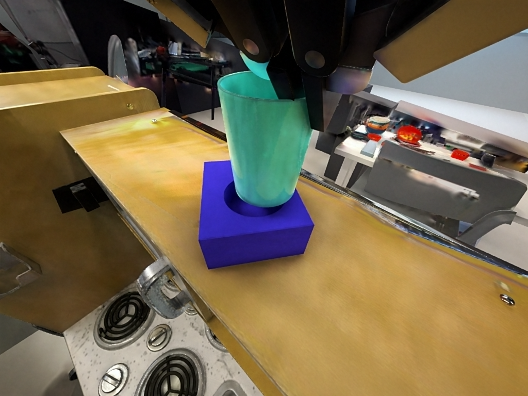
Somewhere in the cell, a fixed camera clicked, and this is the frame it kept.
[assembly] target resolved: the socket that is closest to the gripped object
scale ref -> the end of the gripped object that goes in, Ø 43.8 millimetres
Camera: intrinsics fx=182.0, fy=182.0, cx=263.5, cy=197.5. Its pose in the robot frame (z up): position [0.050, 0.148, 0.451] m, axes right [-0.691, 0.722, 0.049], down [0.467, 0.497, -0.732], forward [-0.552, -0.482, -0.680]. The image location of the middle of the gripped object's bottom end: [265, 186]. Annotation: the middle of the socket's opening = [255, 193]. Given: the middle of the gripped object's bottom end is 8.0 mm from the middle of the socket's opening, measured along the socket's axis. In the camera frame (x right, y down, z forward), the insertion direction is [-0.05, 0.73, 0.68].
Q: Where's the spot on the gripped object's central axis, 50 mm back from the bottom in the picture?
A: [268, 114]
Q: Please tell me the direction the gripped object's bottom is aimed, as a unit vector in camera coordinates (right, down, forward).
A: [-0.03, 0.71, 0.71]
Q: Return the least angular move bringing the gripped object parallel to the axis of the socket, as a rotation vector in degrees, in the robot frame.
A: [1, -2, 0]
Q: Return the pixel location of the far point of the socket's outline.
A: [256, 175]
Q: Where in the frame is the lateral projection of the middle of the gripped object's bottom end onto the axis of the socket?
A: [255, 185]
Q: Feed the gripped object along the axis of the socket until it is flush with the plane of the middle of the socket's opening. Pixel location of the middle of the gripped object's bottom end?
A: [264, 194]
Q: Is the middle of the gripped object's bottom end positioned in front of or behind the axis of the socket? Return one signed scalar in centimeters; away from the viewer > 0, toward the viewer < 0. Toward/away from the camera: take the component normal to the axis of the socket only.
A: -0.1
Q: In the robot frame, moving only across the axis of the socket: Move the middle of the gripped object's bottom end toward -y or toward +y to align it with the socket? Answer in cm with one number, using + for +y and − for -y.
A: -0.6
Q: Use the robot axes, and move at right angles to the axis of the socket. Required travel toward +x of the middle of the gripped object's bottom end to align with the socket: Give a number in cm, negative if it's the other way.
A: 0.4
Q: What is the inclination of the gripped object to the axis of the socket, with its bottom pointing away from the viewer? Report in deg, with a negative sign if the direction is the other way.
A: 2.1
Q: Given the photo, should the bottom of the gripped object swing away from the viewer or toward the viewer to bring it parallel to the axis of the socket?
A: toward
